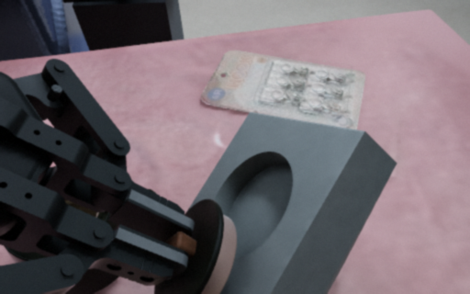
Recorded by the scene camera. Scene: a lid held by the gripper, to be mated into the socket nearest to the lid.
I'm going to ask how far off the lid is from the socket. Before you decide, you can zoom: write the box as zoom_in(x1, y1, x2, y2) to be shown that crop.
zoom_in(90, 24, 360, 294)
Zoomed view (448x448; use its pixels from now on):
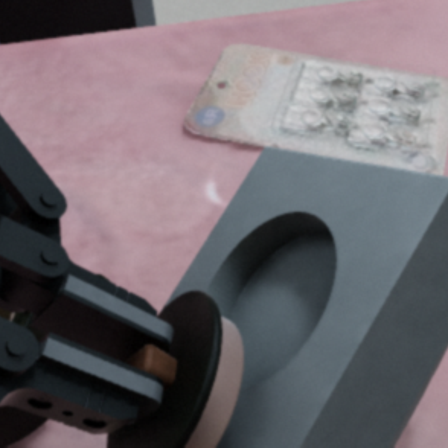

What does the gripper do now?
Swing the lid's back end 4.2° up in the image and 6.6° towards the camera, pivoting on its leading end. Shift the lid 3.82 cm up in the image and 0.55 cm away from the camera. Then guide it straight in.

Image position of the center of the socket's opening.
(260, 295)

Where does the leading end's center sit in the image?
(195, 396)

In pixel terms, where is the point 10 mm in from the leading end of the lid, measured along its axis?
(168, 385)

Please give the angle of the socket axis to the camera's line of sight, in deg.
55.2°

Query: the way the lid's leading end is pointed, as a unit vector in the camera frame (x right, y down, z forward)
[0.80, 0.46, 0.39]

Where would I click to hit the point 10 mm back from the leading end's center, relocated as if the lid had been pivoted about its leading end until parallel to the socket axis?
(170, 384)

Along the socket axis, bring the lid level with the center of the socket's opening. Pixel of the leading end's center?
(211, 405)

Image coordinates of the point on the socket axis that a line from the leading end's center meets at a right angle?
(245, 285)
